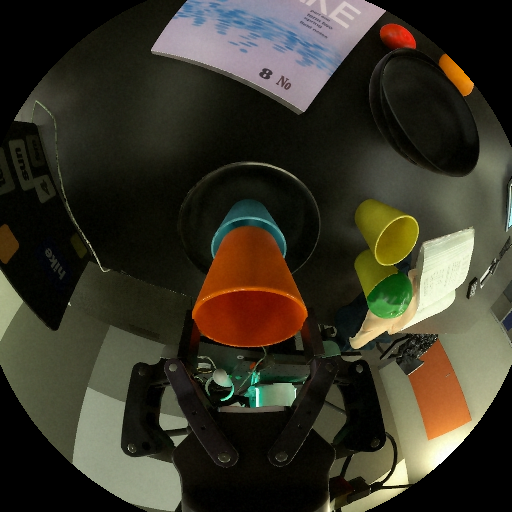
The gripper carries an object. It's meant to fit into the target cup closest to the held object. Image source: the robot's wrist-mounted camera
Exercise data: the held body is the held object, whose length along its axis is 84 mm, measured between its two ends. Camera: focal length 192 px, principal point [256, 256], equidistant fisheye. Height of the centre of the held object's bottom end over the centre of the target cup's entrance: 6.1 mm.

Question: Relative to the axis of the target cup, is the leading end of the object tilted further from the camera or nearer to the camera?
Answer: nearer
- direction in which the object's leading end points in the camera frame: [-0.04, -0.64, 0.77]
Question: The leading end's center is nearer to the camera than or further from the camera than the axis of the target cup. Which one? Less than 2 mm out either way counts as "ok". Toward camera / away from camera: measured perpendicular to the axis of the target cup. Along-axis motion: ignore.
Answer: nearer
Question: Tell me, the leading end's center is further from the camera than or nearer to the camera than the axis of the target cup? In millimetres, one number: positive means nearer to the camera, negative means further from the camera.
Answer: 8
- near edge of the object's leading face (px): [248, 224]
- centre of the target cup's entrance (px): [248, 251]
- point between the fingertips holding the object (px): [249, 307]
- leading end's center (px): [248, 248]
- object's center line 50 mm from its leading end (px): [249, 287]
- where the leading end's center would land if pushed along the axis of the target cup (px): [248, 245]
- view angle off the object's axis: 37.6°
